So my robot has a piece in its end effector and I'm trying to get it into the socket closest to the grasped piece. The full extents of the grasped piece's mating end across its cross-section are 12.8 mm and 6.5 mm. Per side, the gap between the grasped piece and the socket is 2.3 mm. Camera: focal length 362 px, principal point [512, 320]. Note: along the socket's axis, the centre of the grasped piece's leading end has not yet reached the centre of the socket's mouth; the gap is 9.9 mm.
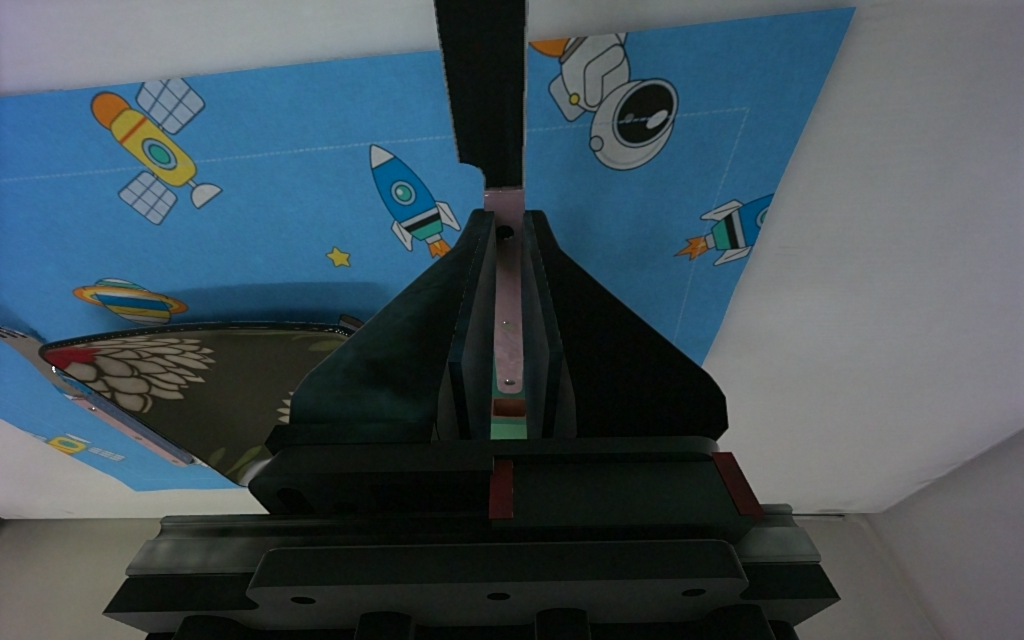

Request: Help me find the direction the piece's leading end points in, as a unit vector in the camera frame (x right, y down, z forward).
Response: [0.01, 0.63, 0.78]
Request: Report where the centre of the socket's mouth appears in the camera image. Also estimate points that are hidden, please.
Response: [509, 407]
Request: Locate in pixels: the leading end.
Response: [510, 388]
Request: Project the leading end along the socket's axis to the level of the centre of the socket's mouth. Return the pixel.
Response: [510, 399]
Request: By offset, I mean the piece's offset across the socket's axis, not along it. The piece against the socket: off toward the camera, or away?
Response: away
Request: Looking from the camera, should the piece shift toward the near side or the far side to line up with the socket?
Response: Near side
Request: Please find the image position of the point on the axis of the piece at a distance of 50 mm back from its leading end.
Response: [508, 331]
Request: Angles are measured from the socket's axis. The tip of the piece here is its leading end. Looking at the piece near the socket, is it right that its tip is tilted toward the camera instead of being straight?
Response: No
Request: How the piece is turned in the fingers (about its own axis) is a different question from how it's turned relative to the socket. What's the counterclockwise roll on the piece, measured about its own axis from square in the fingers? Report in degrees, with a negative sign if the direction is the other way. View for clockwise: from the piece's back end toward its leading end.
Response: -2.7
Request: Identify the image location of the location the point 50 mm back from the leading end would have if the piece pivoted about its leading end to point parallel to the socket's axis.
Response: [507, 319]
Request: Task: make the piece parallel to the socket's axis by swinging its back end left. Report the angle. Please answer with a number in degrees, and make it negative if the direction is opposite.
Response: 0.1
